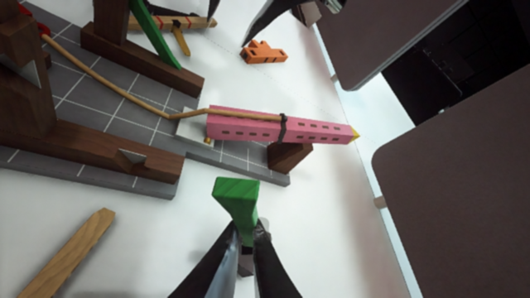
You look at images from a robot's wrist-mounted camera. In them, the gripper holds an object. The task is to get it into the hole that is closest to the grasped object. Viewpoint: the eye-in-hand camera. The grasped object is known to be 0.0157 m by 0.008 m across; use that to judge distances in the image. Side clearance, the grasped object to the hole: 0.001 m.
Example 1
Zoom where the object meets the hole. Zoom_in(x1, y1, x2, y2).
zoom_in(210, 170, 310, 270)
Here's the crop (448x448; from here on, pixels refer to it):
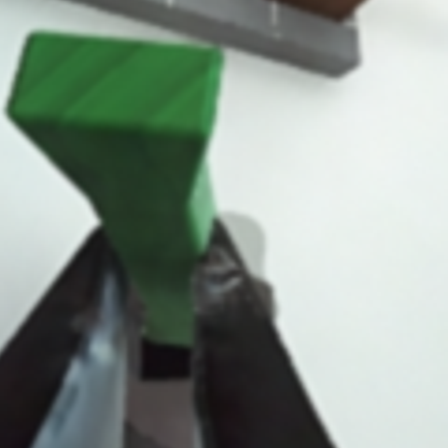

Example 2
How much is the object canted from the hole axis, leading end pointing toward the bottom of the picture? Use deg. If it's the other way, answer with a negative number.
1.5

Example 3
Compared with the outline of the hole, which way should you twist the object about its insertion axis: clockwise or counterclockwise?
Twist it counterclockwise.

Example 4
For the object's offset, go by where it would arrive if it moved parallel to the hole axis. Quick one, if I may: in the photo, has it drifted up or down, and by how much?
Up, 2.5 mm

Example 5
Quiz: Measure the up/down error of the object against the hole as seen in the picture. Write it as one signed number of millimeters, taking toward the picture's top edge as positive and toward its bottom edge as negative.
+2.5 mm

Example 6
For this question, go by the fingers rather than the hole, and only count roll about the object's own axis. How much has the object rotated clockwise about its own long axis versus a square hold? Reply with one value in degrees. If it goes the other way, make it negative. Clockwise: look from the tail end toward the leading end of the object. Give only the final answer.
8.3

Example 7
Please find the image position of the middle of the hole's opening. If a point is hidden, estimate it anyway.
(187, 343)

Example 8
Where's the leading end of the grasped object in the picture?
(198, 319)

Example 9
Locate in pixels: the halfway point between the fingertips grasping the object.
(165, 262)

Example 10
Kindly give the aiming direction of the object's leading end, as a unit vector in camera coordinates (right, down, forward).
[0.03, 0.58, 0.81]

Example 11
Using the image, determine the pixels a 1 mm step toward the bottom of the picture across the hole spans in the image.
7.1

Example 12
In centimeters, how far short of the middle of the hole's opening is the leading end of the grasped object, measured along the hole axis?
Can't tell exactly when looking along the axis: about 0.10 to 1.80 cm. A look from the side would help.

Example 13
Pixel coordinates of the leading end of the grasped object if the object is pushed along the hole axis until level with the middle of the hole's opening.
(200, 325)

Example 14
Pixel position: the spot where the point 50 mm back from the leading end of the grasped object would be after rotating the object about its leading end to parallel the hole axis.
(165, 233)
